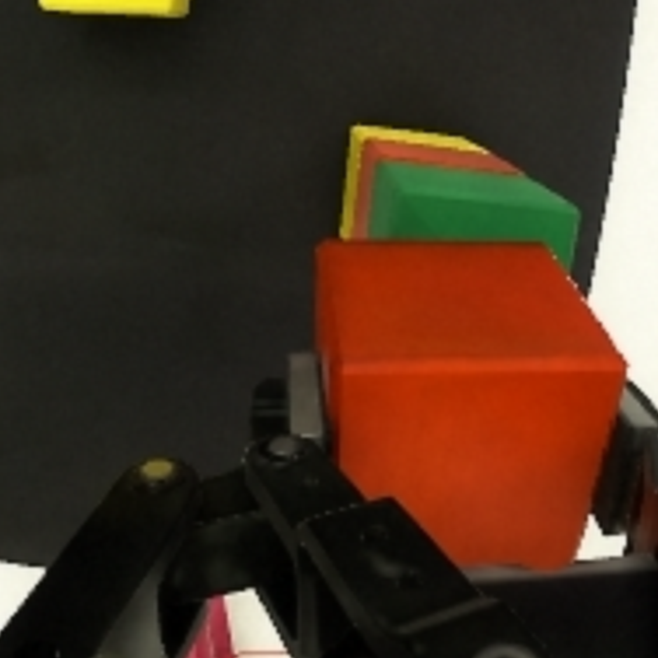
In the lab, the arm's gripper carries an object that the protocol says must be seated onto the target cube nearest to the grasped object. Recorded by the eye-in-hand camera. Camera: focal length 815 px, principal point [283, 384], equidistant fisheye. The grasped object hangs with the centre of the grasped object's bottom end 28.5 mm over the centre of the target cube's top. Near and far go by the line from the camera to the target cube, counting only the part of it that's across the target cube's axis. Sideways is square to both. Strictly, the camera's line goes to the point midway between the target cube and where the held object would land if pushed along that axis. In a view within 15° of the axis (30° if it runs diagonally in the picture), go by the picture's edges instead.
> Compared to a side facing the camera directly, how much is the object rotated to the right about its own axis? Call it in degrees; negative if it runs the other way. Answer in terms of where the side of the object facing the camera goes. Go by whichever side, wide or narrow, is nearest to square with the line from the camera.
19
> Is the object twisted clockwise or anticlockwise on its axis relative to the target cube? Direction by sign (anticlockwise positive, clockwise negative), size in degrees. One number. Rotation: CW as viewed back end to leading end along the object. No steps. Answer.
5
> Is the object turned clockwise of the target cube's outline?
No.
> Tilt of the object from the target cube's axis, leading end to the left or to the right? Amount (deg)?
Right, 5°
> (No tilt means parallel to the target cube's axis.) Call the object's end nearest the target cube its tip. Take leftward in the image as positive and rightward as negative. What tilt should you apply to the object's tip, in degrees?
5°
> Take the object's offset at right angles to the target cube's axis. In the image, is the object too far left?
Yes
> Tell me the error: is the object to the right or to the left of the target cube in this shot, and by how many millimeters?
To the left, 16.8 millimeters
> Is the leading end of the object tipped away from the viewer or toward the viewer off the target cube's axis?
Toward
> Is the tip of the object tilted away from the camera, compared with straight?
No
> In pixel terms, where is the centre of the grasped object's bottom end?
[427, 340]
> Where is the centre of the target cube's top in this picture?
[478, 290]
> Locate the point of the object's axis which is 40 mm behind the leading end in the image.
[459, 451]
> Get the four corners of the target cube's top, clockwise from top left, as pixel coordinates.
[397, 189], [581, 210], [548, 383], [375, 370]
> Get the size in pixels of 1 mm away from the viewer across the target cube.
3.6
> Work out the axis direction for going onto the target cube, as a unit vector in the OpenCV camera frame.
[0.00, -0.41, 0.91]
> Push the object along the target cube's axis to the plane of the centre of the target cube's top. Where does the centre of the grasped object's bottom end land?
[408, 300]
